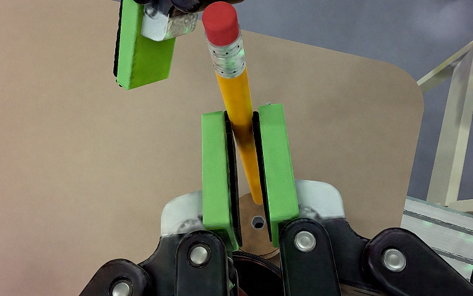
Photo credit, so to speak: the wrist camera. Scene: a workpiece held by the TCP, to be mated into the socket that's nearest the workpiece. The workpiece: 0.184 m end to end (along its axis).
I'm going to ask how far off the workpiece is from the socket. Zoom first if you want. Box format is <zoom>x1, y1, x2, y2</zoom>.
<zoom>200, 170, 300, 270</zoom>
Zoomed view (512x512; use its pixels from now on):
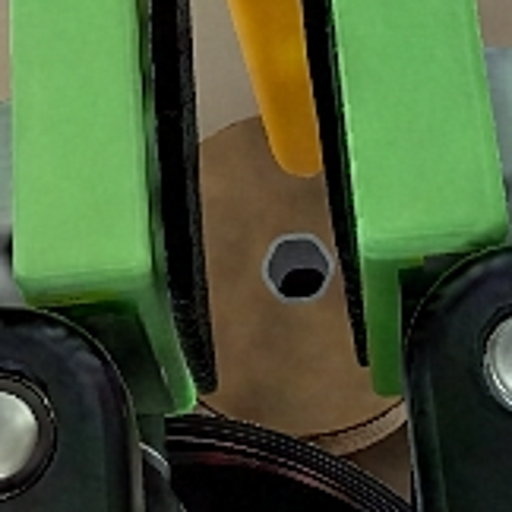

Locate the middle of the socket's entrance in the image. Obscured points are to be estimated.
[297, 268]

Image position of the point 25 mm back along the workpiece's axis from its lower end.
[300, 134]

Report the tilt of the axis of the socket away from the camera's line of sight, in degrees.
9

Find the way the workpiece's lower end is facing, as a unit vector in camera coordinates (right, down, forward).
[0.10, 0.34, 0.93]

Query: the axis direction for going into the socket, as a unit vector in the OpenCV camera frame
[0.10, 0.35, 0.93]

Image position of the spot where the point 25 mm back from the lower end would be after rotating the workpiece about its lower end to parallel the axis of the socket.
[301, 132]

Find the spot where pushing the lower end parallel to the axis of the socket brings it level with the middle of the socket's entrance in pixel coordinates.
[311, 188]

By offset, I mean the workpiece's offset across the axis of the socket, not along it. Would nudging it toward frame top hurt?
Yes

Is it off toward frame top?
Yes

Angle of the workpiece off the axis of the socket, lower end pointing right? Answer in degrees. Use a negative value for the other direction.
0
